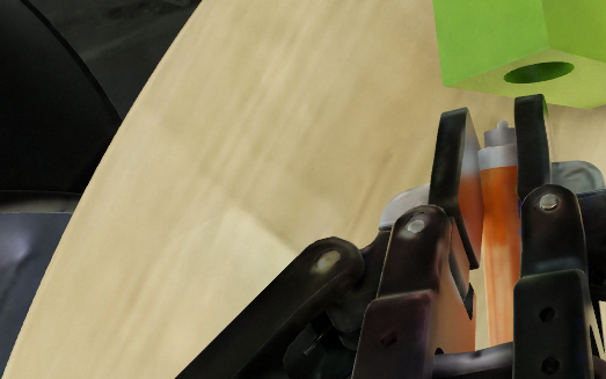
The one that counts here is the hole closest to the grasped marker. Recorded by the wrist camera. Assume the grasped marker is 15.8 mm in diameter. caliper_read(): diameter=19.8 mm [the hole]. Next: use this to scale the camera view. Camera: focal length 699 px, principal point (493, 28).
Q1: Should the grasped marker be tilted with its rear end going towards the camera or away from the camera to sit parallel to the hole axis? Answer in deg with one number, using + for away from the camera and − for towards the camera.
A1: 0

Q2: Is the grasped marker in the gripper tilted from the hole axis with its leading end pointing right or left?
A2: Right

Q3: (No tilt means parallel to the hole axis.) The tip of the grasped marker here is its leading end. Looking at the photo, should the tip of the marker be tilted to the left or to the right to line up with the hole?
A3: To the left.
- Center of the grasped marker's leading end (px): (502, 120)
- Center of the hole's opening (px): (539, 73)
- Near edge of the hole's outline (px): (538, 63)
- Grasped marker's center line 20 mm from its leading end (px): (508, 195)
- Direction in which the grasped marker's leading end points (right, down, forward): [-0.08, -0.94, 0.32]
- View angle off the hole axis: 75 deg
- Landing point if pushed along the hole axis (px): (496, 80)
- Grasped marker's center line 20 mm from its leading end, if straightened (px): (514, 194)
